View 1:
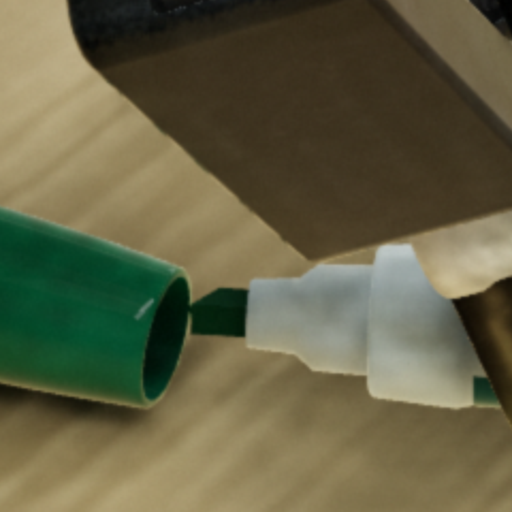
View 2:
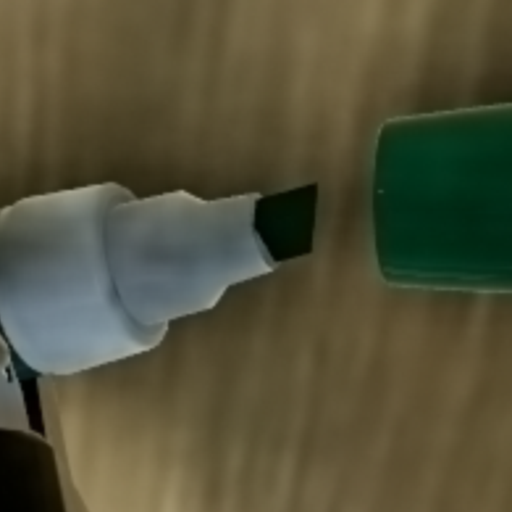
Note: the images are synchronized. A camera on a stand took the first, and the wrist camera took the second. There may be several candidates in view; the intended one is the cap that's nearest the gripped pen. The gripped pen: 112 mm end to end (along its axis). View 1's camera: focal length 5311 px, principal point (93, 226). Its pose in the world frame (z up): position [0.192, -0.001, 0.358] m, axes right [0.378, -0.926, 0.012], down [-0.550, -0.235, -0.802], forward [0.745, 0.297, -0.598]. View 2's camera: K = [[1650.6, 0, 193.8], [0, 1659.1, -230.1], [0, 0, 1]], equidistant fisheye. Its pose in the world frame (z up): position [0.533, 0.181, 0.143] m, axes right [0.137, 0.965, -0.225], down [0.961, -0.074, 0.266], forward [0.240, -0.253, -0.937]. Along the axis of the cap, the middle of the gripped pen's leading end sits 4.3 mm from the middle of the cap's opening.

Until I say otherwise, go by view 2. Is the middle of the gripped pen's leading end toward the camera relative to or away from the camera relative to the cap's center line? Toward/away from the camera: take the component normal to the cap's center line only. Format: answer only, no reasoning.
Toward
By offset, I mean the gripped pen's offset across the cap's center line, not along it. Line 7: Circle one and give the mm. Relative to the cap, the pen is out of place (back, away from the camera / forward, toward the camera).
Forward, toward the camera, 8.6 mm
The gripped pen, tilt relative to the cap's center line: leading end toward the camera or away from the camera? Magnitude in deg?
5 deg toward
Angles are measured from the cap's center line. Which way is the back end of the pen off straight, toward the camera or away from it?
Away from the camera, by 5°.
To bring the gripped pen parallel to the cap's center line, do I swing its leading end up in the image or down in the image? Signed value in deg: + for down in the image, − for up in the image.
14
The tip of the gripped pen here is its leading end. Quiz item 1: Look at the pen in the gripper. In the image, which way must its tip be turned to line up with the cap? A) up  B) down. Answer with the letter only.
B
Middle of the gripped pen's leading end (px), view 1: (191, 313)
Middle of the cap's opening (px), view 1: (166, 338)
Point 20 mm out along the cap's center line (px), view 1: (342, 384)
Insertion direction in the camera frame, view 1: [-0.93, -0.24, 0.29]
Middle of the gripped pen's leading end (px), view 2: (323, 206)
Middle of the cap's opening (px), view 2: (385, 202)
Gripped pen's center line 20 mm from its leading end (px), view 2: (122, 259)
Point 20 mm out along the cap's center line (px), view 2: (179, 205)
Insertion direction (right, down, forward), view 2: [0.96, -0.07, -0.26]
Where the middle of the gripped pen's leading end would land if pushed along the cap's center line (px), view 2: (371, 205)
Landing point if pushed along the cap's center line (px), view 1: (153, 303)
